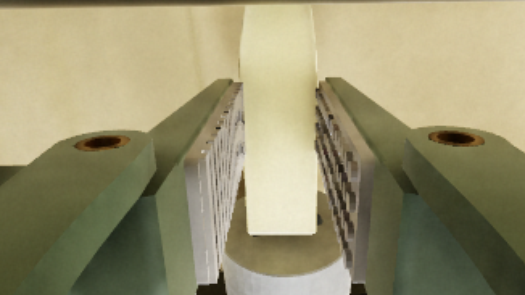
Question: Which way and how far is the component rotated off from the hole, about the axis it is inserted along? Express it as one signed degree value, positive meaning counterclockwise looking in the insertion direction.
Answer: -14°
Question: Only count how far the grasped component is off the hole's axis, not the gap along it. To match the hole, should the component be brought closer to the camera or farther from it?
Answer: Farther
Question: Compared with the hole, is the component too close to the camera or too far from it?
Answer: Too close
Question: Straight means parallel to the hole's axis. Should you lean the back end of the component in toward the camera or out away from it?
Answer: toward
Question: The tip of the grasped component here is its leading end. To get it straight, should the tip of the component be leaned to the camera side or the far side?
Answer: Lean it 15° to the far side.
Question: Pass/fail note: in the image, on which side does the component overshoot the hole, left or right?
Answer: Left
